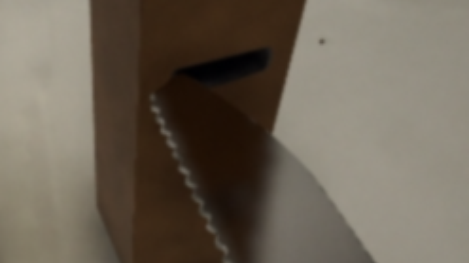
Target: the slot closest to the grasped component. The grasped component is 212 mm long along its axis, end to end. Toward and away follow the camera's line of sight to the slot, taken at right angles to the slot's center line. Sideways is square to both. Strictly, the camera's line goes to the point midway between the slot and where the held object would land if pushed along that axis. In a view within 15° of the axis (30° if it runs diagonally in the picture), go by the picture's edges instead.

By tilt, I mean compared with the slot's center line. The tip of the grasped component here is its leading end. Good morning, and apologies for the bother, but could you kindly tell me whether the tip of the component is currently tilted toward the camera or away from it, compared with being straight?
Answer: Away

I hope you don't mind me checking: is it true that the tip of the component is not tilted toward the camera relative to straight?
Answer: Yes

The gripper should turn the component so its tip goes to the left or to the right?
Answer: So the tip goes to the left.

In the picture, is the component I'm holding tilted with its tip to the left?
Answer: No

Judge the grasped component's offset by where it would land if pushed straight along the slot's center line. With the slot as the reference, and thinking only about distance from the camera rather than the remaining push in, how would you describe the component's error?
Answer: Closer to the camera than the target

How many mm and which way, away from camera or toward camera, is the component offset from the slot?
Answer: 9.8 mm toward the camera.

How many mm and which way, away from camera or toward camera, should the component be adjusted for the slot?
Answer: 9.8 mm away from the camera.

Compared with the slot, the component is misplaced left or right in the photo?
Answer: Left
